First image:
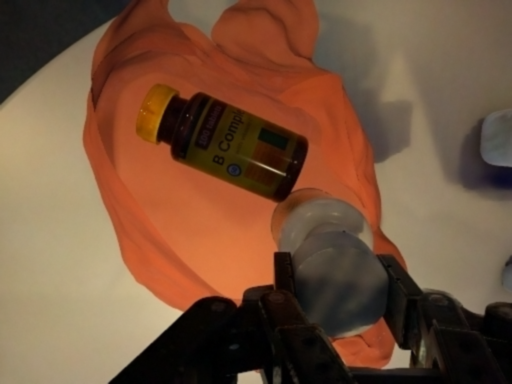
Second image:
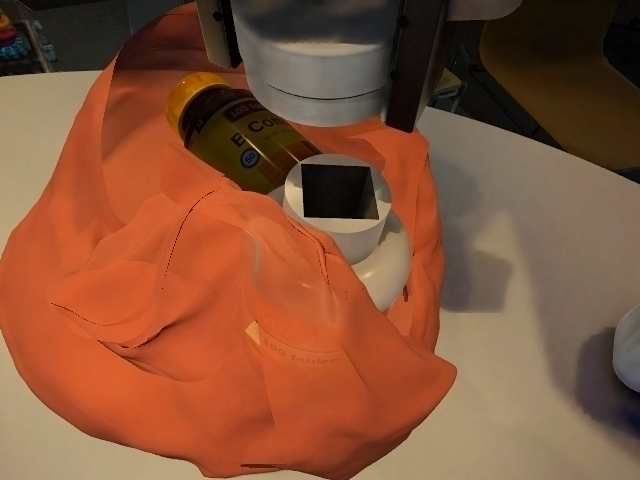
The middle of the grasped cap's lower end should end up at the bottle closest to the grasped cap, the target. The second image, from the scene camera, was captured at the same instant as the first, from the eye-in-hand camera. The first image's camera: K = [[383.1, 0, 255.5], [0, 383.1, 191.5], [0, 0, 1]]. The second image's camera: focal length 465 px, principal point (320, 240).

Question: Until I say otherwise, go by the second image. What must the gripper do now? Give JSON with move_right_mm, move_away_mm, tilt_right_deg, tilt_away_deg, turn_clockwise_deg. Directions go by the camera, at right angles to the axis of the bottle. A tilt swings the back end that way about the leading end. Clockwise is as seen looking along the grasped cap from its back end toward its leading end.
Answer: {"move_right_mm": 8.9, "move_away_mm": -5.7, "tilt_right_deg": 6, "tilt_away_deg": 8, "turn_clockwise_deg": 0}
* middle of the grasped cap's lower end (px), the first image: (332, 272)
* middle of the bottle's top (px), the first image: (336, 256)
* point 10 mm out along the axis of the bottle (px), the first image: (341, 262)
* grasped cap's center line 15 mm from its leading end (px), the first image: (338, 289)
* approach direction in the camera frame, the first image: [-0.04, -0.10, 0.99]
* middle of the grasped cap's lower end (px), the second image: (327, 67)
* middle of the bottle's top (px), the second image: (338, 190)
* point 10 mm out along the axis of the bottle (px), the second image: (344, 164)
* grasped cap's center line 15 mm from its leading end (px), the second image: (327, 8)
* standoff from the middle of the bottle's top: 34 mm
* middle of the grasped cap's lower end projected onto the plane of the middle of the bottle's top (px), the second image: (311, 171)
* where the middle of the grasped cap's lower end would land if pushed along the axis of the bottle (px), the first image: (317, 251)
